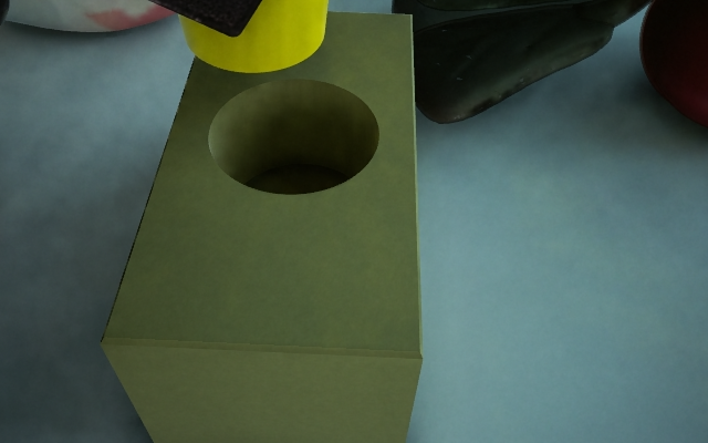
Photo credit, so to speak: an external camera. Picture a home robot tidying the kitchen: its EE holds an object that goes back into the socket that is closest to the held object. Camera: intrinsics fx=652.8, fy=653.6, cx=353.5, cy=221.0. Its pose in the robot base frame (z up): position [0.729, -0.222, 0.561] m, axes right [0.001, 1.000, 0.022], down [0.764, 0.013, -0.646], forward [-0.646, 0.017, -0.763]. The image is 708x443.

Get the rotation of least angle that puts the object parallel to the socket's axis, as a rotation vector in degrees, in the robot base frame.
[1, 0, 0]
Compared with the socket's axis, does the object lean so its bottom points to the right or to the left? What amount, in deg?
Left, 1.1 degrees
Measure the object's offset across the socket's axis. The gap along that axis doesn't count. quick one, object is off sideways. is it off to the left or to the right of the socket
to the left
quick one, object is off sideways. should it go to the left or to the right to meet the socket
to the right
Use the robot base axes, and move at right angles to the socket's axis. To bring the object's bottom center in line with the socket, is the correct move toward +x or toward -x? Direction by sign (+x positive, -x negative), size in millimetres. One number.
24.7
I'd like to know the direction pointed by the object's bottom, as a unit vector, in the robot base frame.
[0.00, -0.02, -1.00]
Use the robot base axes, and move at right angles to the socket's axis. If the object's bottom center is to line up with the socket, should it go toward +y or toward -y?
+y
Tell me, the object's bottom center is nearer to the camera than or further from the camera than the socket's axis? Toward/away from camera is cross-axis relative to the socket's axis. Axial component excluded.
Further
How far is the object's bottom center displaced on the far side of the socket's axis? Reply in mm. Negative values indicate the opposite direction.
25.9
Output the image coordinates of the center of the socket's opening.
(294,131)
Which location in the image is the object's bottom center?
(255,30)
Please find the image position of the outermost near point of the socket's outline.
(301,194)
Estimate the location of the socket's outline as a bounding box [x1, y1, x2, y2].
[208, 79, 379, 194]
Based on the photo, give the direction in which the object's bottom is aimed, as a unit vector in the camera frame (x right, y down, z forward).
[-0.04, 0.64, 0.76]
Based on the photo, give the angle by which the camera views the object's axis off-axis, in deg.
56.4 degrees
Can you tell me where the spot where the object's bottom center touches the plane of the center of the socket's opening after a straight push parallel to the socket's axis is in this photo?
(259,71)
